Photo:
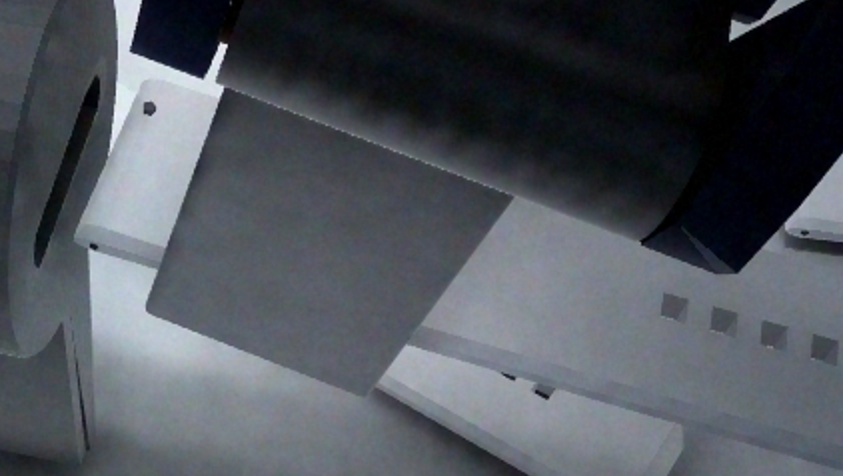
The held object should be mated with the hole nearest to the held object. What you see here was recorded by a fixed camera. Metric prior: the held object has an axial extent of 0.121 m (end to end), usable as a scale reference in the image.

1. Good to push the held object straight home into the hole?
No. Tilt the held object's tail end 5.7° up in the image, pivoting on its leading end. Move the held object 0.14 cm down in the image and 0.79 cm closer to the camera. Then slide it straight in.
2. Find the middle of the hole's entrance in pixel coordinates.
(68, 164)
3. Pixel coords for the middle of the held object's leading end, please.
(109, 157)
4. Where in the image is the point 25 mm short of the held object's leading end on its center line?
(354, 227)
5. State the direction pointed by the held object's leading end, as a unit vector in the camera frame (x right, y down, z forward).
[-0.94, -0.28, 0.18]
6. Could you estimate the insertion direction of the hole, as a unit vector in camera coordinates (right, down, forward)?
[-0.96, -0.18, 0.20]
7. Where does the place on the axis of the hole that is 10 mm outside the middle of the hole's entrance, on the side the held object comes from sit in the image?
(171, 183)
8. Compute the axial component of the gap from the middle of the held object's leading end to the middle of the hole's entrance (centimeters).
0.23
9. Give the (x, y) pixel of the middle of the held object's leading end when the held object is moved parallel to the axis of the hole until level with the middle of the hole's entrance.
(88, 153)
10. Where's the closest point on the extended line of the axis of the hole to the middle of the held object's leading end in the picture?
(91, 169)
